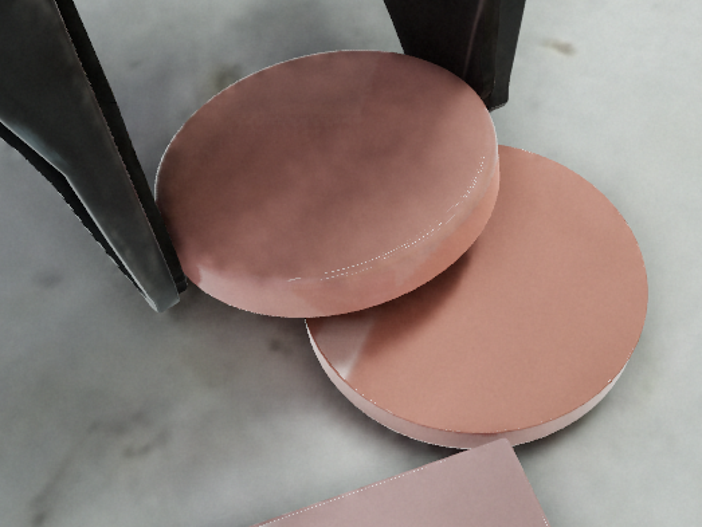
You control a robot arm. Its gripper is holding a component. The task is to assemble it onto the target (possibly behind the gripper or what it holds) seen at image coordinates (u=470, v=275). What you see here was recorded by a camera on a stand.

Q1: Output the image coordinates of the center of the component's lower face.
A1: [328, 189]
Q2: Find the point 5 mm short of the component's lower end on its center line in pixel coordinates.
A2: [322, 167]
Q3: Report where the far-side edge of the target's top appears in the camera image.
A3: [467, 139]
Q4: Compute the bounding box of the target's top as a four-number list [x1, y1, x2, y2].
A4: [298, 141, 649, 433]
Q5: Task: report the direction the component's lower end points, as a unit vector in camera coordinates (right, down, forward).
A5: [0.21, 0.65, 0.73]
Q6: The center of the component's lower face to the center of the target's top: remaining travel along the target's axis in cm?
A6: 0.6 cm
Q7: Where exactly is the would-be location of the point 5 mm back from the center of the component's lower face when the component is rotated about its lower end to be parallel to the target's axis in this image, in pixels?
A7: [326, 171]
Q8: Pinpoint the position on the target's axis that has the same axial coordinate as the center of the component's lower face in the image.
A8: [473, 254]
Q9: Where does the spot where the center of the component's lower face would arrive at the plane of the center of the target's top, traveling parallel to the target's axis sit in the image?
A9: [329, 211]
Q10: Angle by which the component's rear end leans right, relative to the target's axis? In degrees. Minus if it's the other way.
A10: -8
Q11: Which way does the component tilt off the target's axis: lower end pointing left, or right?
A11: Right
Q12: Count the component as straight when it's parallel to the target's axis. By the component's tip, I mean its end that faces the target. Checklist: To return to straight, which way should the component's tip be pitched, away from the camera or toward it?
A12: The tip should be pitched 10° away from the camera.
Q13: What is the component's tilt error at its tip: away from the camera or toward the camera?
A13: The tip is off by 10° toward the camera.
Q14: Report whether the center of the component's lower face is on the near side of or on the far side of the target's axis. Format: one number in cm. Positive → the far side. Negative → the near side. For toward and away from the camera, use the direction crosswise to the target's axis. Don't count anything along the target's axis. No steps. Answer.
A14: 1.3
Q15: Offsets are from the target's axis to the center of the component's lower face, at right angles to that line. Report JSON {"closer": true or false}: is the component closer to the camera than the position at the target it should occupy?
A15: {"closer": false}
